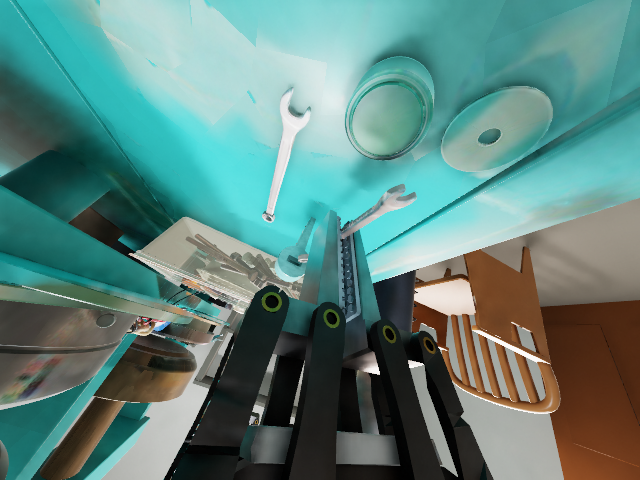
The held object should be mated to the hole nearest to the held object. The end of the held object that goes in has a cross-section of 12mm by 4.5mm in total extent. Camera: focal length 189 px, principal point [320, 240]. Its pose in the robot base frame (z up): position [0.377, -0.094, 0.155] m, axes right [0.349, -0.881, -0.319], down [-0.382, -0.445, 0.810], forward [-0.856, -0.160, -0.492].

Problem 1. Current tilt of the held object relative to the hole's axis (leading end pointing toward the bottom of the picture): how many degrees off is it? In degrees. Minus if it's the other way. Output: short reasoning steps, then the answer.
Leading end at [302, 259]
50 mm back along its center line: [328, 242]
If it were straight, that would be at [323, 237]
The difference has a component of 4.2 px toward the bottom of the picture
At about 1.4 px/mm, that's 4.2 / 1.4 = 3.0 mm
Its rear end leans asin(3.0 / 50) = 3° that way, so its leading end points toward the top of the picture
Answer: -3

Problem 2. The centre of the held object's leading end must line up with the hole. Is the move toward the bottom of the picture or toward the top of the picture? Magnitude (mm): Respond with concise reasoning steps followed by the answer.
Leading end at [302, 259], hole at [294, 260]
Gap along the axis ≈ 1.3 mm
Pushed straight in, it lands at [302, 260]
Its miss has a component of 1.5 px toward the top of the picture
Scale that way ≈ 1.09 px/mm
Offset = 1.5 / 1.09 = 1.4 mm
Answer: 1.4 mm down

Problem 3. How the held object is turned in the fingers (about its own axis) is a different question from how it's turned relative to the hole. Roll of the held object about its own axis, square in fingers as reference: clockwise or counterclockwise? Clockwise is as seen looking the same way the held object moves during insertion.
counterclockwise

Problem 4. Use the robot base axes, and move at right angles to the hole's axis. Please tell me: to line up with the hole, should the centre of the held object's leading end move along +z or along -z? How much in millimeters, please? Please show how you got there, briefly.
Move right ≈ -6.9 mm, along [0.00, -0.94, -0.34]
Move toward the bottom of the picture ≈ 1.4 mm, along [0.00, -0.34, 0.94]
z: -6.9 × -0.34 + 1.4 × 0.94 = 3.7 mm
Answer: 3.7 mm +z

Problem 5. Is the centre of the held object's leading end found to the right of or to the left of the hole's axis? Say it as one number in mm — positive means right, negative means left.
6.9

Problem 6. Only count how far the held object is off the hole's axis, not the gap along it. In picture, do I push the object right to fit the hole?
No

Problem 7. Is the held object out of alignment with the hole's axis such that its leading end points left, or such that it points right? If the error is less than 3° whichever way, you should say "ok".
left

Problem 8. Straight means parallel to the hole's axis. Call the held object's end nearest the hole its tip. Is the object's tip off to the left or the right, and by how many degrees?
The left, 4°

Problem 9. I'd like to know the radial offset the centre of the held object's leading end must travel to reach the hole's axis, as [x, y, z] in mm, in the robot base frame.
[0.0, 6.0, 3.6]

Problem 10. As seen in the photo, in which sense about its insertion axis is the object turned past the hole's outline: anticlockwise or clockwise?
anticlockwise

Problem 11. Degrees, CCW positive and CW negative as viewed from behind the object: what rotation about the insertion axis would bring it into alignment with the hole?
-25°

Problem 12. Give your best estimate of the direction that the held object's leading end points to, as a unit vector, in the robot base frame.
[-1.00, 0.09, -0.03]
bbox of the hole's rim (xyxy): [286, 254, 302, 267]
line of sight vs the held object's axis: 24°
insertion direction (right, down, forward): [-0.35, 0.38, 0.86]
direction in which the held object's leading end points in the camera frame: [-0.41, 0.32, 0.85]
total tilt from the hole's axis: 5°
